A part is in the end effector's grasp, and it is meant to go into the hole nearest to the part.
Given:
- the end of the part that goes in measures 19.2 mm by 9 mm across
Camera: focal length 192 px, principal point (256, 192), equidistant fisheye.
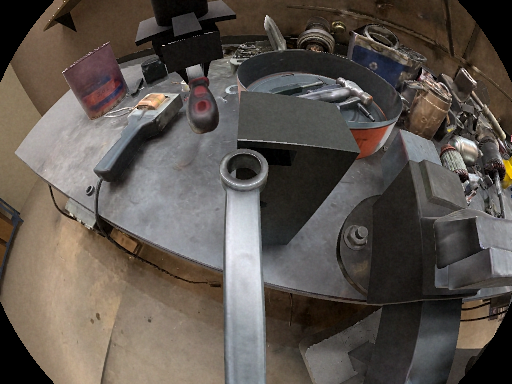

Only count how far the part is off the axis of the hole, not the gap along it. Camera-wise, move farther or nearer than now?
Farther

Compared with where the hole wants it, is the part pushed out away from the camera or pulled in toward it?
Pulled in

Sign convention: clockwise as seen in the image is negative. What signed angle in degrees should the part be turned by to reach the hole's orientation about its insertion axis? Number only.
-3

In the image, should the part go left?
No
